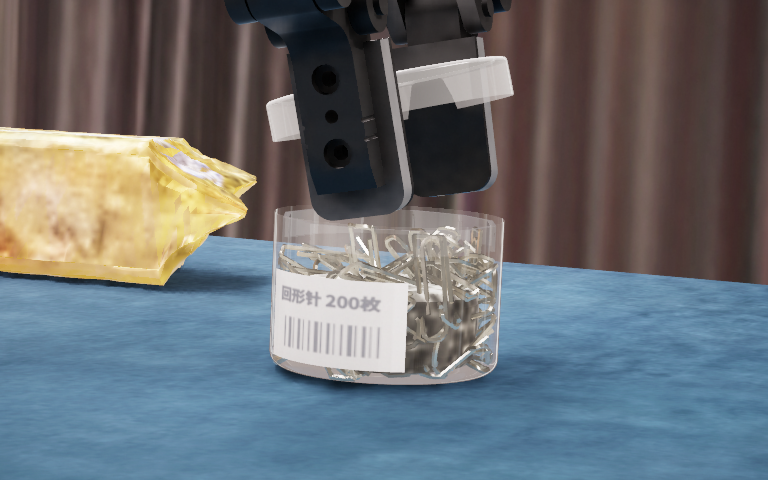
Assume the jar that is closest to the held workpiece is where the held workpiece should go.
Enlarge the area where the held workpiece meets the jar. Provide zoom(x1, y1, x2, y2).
zoom(130, 0, 580, 450)
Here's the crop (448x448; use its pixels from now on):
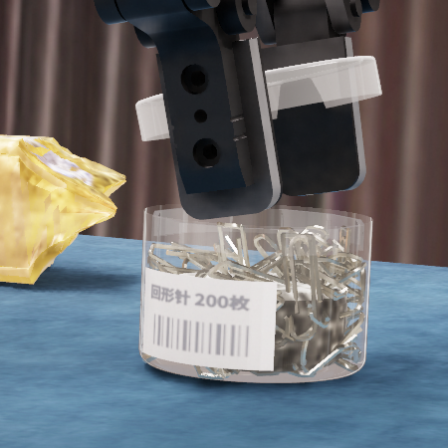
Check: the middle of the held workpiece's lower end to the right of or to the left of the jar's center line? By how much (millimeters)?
0.1 mm left
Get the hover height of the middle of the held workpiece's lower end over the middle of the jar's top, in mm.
23.7
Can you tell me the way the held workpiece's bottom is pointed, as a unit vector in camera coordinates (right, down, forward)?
[0.19, 0.98, 0.03]
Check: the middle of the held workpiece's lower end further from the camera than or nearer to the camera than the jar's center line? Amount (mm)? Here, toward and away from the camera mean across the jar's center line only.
Hard to tell from this view: somewhere between 8.0 mm nearer and 3.0 mm further. I'd look again from closer, or from another side.
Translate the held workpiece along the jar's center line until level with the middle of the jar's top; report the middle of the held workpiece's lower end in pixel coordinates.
(257, 218)
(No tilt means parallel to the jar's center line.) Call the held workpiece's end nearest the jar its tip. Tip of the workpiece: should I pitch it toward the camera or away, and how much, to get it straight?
Away, 4.8°
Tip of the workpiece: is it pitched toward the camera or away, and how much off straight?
Toward, 4.8°
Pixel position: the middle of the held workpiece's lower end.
(262, 117)
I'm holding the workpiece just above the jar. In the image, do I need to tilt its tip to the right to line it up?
No
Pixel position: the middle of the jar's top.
(258, 217)
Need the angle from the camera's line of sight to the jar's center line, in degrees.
84.3
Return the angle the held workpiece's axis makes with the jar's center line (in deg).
14.3
